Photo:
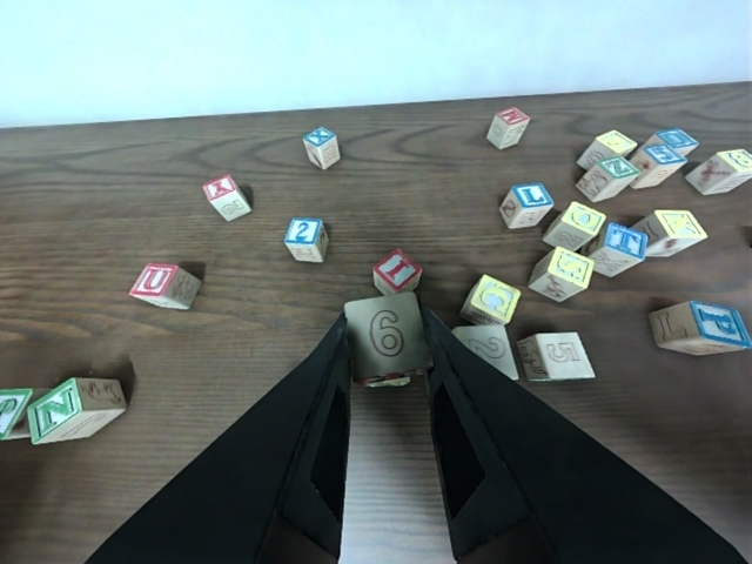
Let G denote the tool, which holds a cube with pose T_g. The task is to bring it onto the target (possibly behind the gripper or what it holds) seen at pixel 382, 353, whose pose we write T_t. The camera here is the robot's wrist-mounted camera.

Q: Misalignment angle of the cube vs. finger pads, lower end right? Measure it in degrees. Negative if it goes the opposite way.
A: 1
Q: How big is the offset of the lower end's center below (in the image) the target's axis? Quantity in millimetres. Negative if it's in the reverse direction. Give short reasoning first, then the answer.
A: Lower end at [386, 347], target at [382, 353]
Gap along the axis ≈ 21.1 mm
Pushed straight on, it lands at [386, 354]
Its miss has a component of 0.6 px down in the image
Scale that way ≈ 1.79 px/mm
Offset = 0.6 / 1.79 = 0.3 mm
Final answer: 0.3
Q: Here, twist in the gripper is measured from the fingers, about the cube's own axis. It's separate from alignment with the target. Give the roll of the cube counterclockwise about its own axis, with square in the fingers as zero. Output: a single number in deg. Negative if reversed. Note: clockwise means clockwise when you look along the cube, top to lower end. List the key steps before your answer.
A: Across its lower end, its midline runs from [356, 352] to [414, 342]
Square in the fingers, that would run from [356, 348] to [415, 346]
So it's rolled about 8° counterclockwise
Final answer: 8
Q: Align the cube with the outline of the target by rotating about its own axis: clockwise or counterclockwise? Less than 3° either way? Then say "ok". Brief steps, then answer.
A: Across its lower end, its midline runs from [356, 352] to [414, 342]
Matched to the target, that would run from [356, 348] to [415, 347]
So it's rolled about 9° counterclockwise
Final answer: clockwise
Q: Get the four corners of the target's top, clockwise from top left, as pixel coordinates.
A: [357, 328], [405, 327], [409, 382], [356, 383]
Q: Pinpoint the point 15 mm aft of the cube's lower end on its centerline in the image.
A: [386, 340]
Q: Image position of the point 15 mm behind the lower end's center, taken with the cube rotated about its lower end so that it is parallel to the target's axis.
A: [386, 341]
